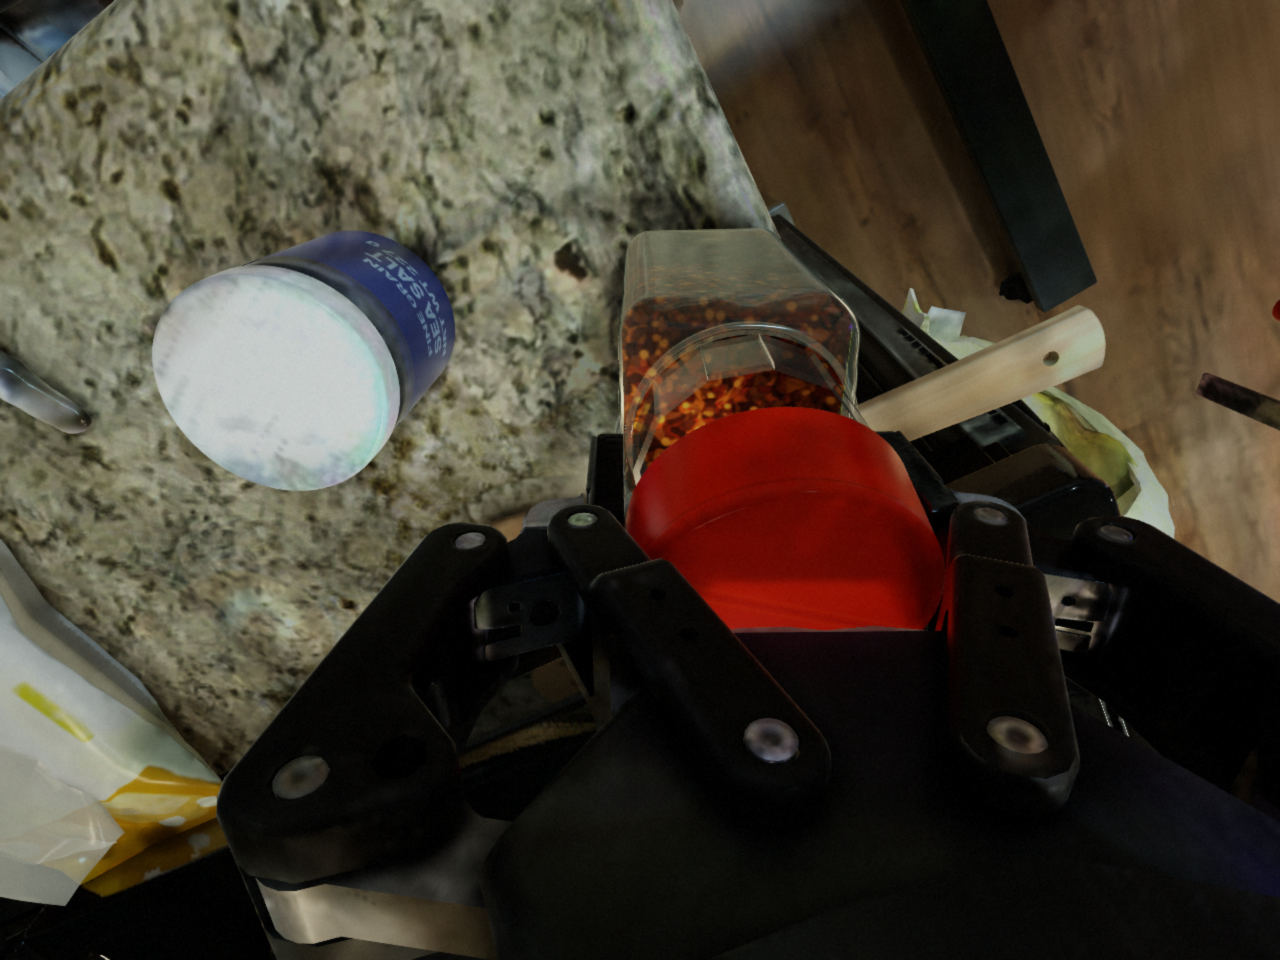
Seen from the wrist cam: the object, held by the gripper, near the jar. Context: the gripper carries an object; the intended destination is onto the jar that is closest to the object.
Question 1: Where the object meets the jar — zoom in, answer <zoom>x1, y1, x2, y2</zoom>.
<zoom>520, 240, 980, 700</zoom>
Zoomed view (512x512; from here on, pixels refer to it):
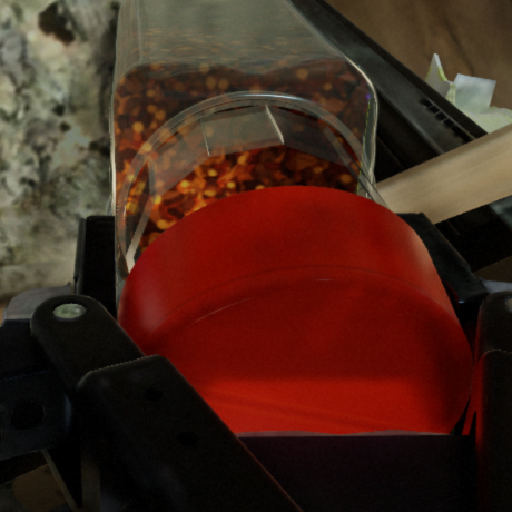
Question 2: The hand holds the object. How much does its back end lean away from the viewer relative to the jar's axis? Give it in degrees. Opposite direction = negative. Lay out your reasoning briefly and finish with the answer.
Leading end at (274, 314)
20 mm back along its center line: (291, 401)
If it were straight, that would be at (294, 382)
The difference has a component of 19.5 px away from the viewer
At about 4.99 px/mm, that's 19.5 / 4.99 = 3.9 mm
Its back end leans asin(3.9 / 20) = 11° that way, so its leading end points toward the viewer
=> 11
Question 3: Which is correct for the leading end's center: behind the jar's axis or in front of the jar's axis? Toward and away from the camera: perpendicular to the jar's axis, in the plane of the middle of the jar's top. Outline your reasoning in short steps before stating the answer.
Leading end at (274, 314), jar at (260, 266)
Gap along the axis ≈ 8.7 mm
Pushed straight on, it lands at (266, 290)
Its miss has a component of 25.4 px away from the viewer
Scale that way ≈ 4.58 px/mm
Offset = 25.4 / 4.58 = 5.5 mm
=> behind
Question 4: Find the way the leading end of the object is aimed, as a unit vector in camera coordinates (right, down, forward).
[-0.01, -0.65, 0.76]
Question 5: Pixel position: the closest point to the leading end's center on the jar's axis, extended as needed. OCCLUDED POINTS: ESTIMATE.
(267, 289)
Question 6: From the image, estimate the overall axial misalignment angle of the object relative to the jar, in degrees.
12°
